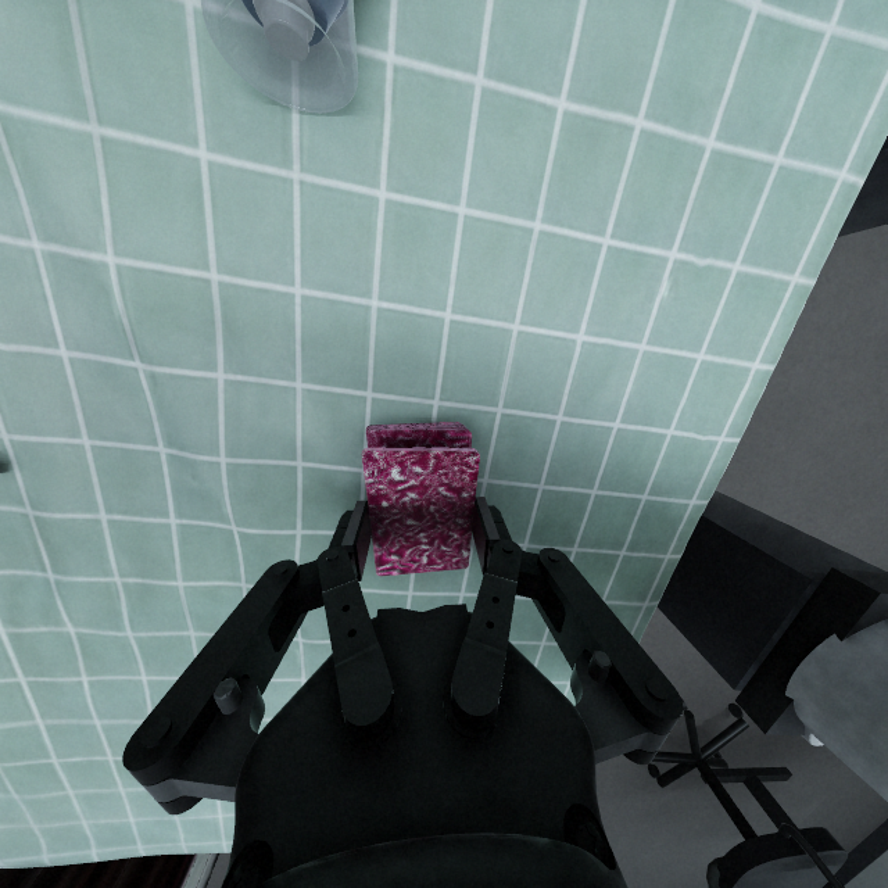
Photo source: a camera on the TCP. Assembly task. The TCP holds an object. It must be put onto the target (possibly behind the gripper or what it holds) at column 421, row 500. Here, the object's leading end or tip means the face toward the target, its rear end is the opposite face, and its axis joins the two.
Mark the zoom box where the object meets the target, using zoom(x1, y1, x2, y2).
zoom(320, 440, 570, 690)
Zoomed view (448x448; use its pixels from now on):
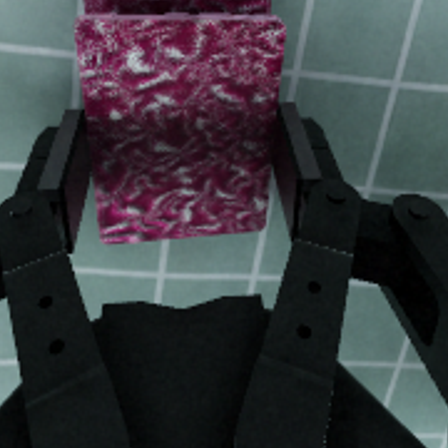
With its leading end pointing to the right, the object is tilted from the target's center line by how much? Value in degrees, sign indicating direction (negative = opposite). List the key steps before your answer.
Leading end at (182, 133)
10 mm back along its center line: (182, 156)
If it were straight, that would be at (182, 151)
The difference has a component of 0.2 px to the left
At about 3.33 px/mm, that's 0.2 / 3.33 = 0.1 mm
Its rear end leans asin(0.1 / 10) = 1° that way, so its leading end points to the right
Answer: 1
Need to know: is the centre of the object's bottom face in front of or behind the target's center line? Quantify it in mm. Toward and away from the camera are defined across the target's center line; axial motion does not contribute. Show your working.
Leading end at (182, 133), target at (180, 108)
Gap along the axis ≈ 11.2 mm
Pushed straight on, it lands at (181, 115)
Its miss has a component of 7.4 px away from the viewer
Scale that way ≈ 2.61 px/mm
Offset = 7.4 / 2.61 = 2.8 mm
Answer: behind, 2.8 mm
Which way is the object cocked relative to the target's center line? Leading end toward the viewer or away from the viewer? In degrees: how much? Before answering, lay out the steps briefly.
If it were straight, the object would be seen about 32° from end-on
It's seen about 42° from end-on
Its rear end leans 42 - 32 = 10° away from the viewer, so its leading end points toward the viewer
Answer: toward, 10°
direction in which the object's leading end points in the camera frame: [-0.07, -0.47, 0.88]
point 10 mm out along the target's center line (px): (180, 123)
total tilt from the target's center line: 10°
